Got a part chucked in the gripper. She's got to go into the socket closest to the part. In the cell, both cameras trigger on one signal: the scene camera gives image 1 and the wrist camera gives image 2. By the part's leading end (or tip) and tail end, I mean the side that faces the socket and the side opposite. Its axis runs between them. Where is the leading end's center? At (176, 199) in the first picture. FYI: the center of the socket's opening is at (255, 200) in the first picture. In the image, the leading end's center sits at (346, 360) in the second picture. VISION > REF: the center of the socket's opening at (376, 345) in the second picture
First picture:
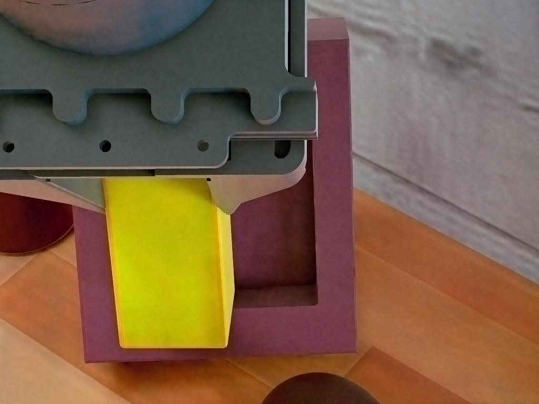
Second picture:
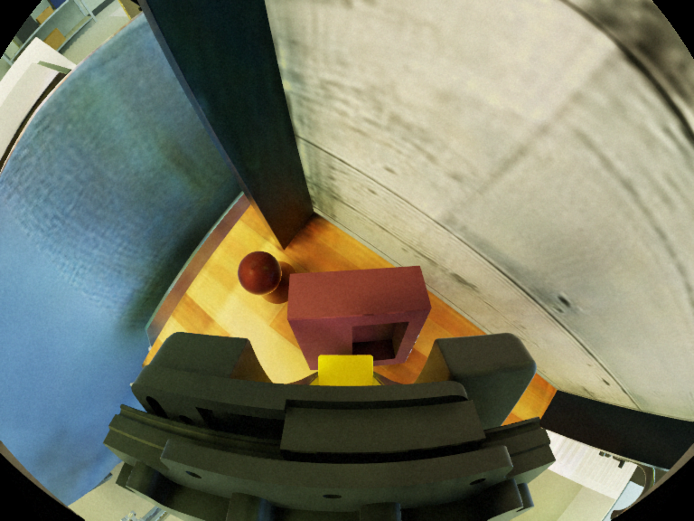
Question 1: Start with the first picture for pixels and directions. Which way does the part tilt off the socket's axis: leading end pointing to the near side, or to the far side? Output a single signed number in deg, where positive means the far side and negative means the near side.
-13.7

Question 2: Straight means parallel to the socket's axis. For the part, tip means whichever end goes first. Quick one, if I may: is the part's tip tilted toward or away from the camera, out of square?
Toward

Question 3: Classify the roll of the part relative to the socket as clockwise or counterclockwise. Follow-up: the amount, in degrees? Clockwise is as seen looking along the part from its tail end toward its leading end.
0.4° clockwise

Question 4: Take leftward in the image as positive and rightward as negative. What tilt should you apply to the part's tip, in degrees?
2.1°

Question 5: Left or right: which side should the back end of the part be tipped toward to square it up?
Right

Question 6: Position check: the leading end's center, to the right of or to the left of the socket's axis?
left

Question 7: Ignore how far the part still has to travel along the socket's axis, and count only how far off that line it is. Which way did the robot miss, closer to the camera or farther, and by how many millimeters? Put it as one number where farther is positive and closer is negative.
-2 mm
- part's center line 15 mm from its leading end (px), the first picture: (170, 228)
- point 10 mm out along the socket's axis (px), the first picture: (255, 211)
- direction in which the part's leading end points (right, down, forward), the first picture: [0.06, -0.51, 0.86]
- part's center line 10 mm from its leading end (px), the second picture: (346, 376)
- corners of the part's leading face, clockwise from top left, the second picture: (318, 354), (373, 354), (366, 364), (326, 364)
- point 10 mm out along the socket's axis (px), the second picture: (378, 359)
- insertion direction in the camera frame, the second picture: [-0.07, -0.77, 0.64]
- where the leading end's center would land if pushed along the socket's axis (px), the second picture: (345, 345)
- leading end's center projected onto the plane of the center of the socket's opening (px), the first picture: (178, 187)

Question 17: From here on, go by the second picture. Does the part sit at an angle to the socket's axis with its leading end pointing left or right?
right

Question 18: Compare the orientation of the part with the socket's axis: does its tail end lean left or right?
left

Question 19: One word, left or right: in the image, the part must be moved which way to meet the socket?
right
